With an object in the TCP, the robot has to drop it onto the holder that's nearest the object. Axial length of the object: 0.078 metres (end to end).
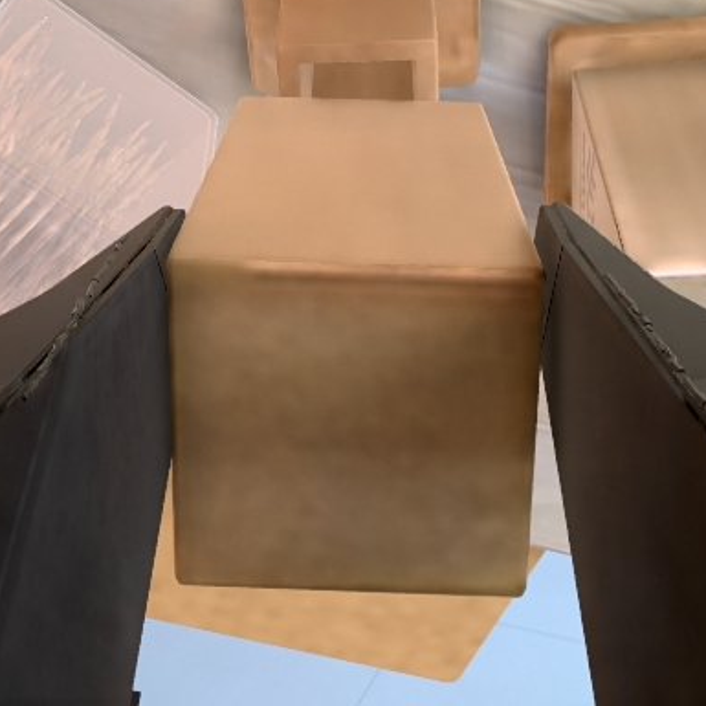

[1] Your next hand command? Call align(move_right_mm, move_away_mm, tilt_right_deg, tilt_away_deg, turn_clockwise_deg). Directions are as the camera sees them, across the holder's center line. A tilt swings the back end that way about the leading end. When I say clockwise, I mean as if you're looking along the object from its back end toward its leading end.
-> align(-0.1, -1.9, 0, 19, -4)
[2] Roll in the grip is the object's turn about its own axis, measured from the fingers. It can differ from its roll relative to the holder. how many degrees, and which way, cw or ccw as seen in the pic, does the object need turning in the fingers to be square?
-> 2.0° ccw
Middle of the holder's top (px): (359, 110)
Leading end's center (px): (359, 215)
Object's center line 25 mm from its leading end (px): (357, 267)
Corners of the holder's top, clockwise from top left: (272, 44), (439, 38), (440, 171), (285, 176)
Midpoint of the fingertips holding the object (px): (358, 194)
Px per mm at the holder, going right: 5.1
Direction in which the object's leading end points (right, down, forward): [0.02, -0.25, 0.97]
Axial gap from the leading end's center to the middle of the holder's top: 31 mm
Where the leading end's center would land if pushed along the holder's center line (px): (360, 118)
